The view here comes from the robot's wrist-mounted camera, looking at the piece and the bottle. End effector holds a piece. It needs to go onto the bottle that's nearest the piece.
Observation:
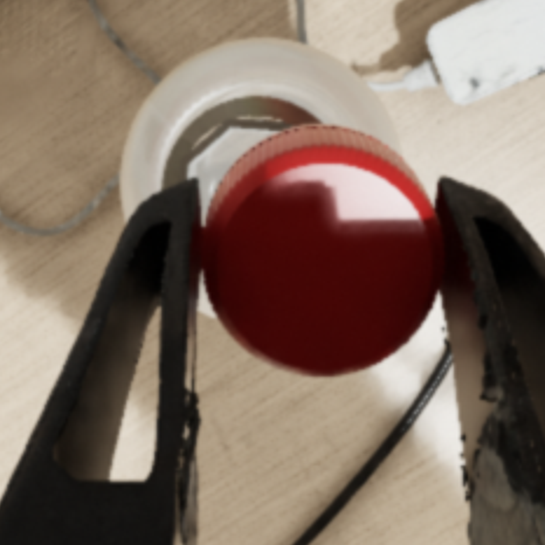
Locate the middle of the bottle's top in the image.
(252, 197)

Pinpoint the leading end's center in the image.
(317, 236)

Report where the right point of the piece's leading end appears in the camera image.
(429, 236)

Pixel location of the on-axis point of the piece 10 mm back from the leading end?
(320, 255)

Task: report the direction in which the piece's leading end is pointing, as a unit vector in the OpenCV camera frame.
[0.05, -0.35, 0.94]

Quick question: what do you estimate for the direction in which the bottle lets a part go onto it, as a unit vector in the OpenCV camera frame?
[0.07, -0.19, 0.98]

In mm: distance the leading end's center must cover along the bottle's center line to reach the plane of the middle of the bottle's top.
Can't tell exactly from nearly end-on: probably 11 to 27 mm. A side view would settle it.

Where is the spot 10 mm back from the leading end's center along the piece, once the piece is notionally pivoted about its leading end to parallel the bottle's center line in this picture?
(319, 243)

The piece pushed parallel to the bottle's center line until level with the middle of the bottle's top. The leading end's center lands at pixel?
(312, 226)

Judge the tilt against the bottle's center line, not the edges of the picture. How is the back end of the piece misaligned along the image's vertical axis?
Tilted down

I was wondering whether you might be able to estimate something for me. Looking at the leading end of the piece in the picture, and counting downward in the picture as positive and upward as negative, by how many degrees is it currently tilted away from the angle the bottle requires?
-9°

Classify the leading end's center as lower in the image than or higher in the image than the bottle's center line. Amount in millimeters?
Lower, 4.4 mm

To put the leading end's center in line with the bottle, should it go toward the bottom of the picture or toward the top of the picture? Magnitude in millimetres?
Up, 4.4 mm

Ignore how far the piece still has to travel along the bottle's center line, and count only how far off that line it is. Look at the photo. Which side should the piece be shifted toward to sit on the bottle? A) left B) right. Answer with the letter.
A

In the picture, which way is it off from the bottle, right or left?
right
